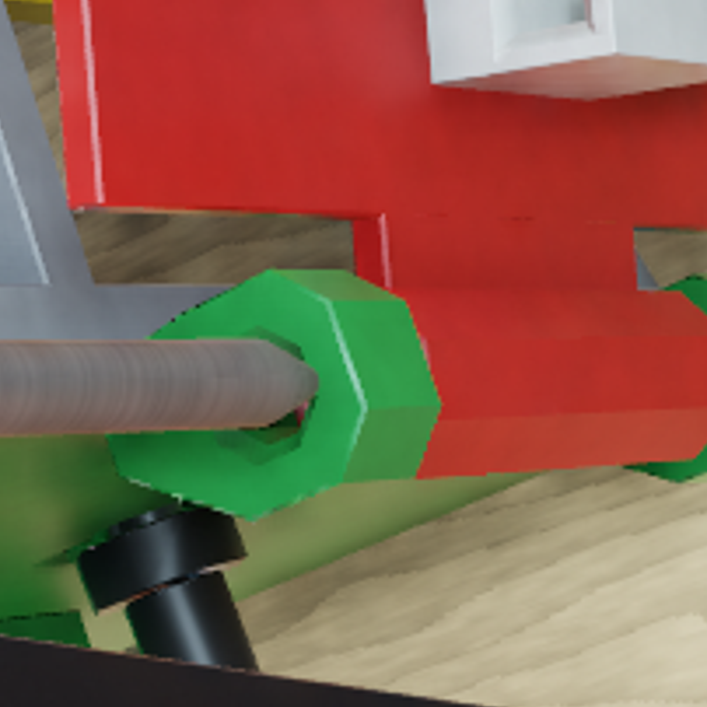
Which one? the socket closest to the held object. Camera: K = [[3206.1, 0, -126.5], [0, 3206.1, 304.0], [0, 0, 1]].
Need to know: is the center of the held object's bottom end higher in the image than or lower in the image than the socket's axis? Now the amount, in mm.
higher, 0.8 mm
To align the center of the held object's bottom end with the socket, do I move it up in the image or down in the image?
down
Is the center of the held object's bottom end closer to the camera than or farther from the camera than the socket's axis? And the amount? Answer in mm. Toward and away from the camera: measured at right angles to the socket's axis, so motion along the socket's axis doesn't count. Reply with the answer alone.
closer, 4.8 mm
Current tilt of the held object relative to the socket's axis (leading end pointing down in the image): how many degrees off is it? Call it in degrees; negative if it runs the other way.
0
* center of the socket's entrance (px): [258, 395]
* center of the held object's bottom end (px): [307, 382]
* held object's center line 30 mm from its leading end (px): [27, 387]
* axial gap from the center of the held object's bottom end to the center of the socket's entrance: 0.9 mm
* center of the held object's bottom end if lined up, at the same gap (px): [251, 396]
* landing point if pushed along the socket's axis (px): [314, 382]
